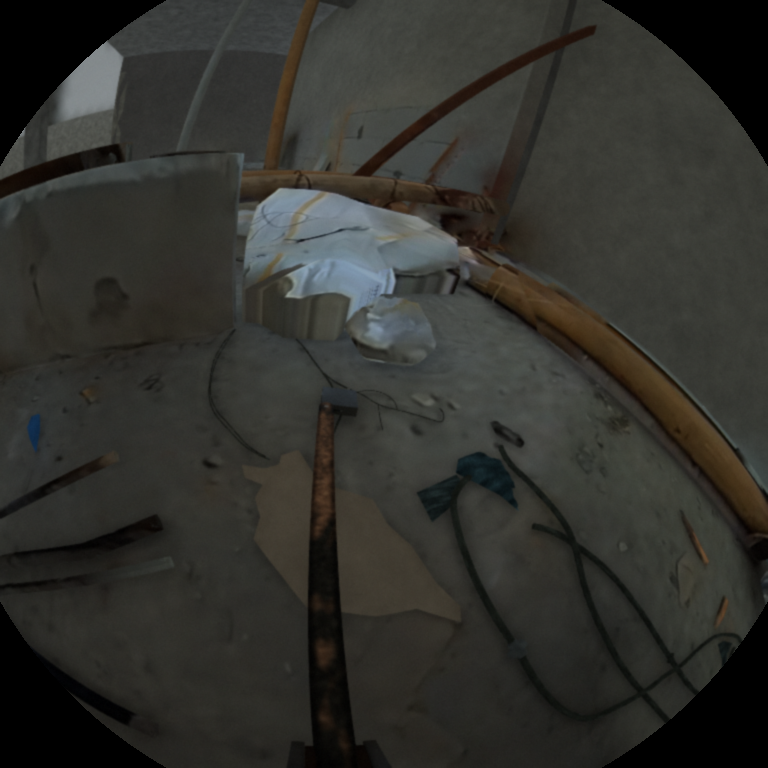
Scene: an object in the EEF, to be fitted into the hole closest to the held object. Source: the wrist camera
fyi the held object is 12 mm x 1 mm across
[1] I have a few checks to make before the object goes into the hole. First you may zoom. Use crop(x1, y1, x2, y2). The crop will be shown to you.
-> crop(290, 360, 390, 460)
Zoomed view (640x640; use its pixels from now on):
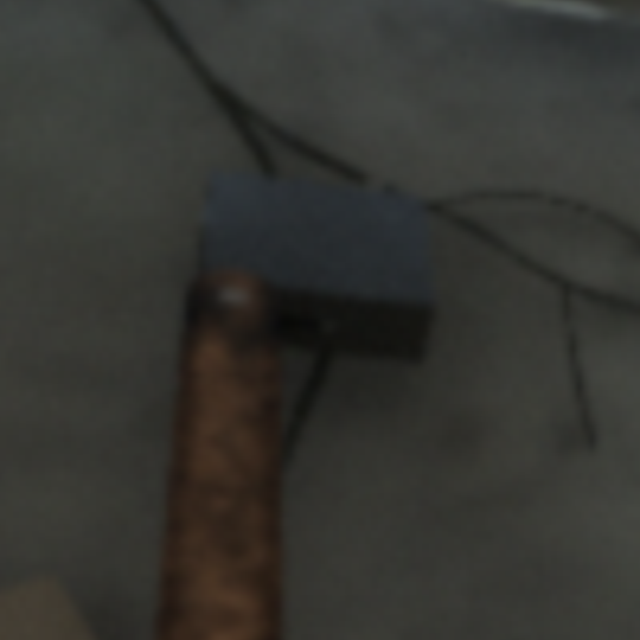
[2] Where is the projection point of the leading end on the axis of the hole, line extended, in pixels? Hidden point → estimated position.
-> (276, 328)
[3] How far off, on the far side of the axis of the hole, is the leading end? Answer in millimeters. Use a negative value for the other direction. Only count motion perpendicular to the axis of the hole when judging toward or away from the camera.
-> -8.2
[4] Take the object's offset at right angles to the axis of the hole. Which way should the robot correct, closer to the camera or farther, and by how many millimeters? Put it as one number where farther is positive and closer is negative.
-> +8.2 mm
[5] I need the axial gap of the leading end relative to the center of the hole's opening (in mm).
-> 2.0 mm
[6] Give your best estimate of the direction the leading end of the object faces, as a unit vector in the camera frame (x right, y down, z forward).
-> [-0.15, -0.38, 0.91]
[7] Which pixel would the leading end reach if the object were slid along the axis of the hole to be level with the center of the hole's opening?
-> (235, 266)
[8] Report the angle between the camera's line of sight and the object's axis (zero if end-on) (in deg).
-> 26°
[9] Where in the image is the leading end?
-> (234, 274)
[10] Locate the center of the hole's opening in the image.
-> (276, 320)
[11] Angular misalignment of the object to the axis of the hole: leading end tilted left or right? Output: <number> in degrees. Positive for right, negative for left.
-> 0
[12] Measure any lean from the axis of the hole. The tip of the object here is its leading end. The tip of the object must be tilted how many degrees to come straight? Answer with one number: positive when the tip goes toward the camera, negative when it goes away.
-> +6°
